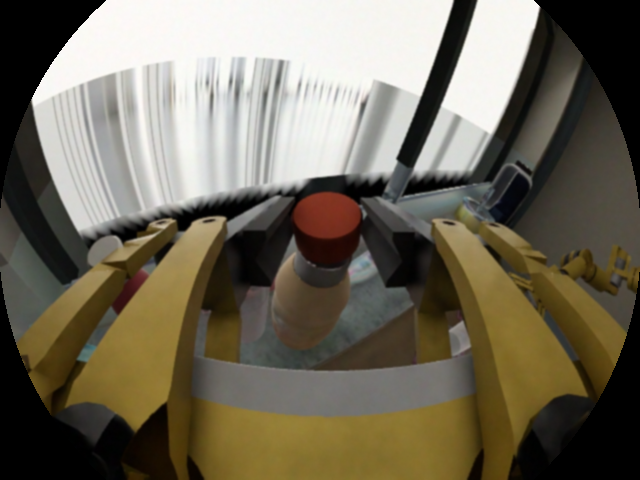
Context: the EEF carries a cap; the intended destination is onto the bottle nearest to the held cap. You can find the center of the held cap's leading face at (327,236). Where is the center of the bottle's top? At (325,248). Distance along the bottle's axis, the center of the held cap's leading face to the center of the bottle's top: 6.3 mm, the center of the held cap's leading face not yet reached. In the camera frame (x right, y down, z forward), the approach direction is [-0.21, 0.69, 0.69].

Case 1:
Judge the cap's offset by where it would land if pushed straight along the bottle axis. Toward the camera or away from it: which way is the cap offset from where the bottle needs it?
Away
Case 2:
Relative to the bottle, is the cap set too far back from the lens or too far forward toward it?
Too far back from the lens, 4 mm.
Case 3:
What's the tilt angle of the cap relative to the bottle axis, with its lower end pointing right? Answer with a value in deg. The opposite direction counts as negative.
12
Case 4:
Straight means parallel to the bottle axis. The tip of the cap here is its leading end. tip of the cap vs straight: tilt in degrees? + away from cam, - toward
+8°
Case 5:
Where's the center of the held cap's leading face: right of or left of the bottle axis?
left
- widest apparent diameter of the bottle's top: 57 px
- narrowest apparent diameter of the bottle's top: 41 px
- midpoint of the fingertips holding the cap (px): (327,213)
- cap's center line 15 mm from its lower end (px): (327,219)
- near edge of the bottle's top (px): (318,269)
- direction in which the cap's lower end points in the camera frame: [0.03, 0.64, 0.77]
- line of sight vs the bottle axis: 45°
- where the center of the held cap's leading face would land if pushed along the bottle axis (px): (325,243)
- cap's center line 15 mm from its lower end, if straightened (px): (333,218)
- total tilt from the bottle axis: 15°
